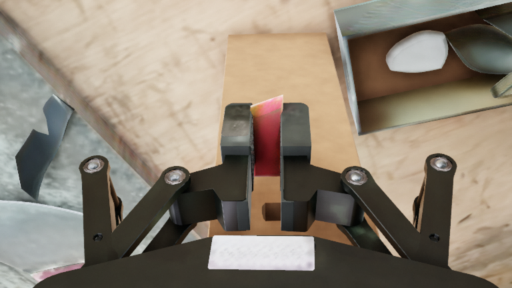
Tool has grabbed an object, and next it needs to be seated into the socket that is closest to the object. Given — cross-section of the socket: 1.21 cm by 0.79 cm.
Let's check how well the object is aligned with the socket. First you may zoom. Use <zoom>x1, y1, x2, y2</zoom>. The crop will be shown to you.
<zoom>190, 70, 350, 230</zoom>
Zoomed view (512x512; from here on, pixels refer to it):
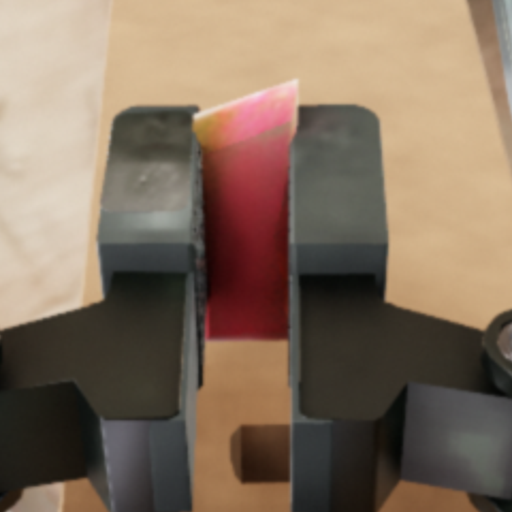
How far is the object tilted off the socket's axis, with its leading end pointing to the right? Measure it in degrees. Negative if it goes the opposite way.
0
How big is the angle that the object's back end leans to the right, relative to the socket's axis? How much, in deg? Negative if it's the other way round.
0
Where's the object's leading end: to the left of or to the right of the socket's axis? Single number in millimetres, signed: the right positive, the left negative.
-4.1
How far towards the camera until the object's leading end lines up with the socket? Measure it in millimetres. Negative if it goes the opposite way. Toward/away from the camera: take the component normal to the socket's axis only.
4.4
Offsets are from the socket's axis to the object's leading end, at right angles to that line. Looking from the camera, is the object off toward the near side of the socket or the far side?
Far side
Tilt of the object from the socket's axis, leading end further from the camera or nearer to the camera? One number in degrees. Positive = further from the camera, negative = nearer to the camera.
-2
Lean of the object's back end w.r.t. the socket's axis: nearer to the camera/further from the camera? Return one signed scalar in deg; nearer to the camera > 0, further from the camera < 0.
-2
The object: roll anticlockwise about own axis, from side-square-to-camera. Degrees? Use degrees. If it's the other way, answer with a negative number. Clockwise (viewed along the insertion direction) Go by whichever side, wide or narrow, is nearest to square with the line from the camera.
-2
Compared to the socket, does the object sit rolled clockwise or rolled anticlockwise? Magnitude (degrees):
2° clockwise
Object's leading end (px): (248, 334)
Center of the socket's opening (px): (291, 452)
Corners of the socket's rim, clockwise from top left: (229, 425), (350, 423), (355, 481), (230, 483)
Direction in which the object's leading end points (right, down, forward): [0.03, 0.81, 0.59]
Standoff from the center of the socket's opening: 11.7 mm
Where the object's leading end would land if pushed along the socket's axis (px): (249, 421)
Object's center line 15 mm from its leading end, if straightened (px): (246, 210)
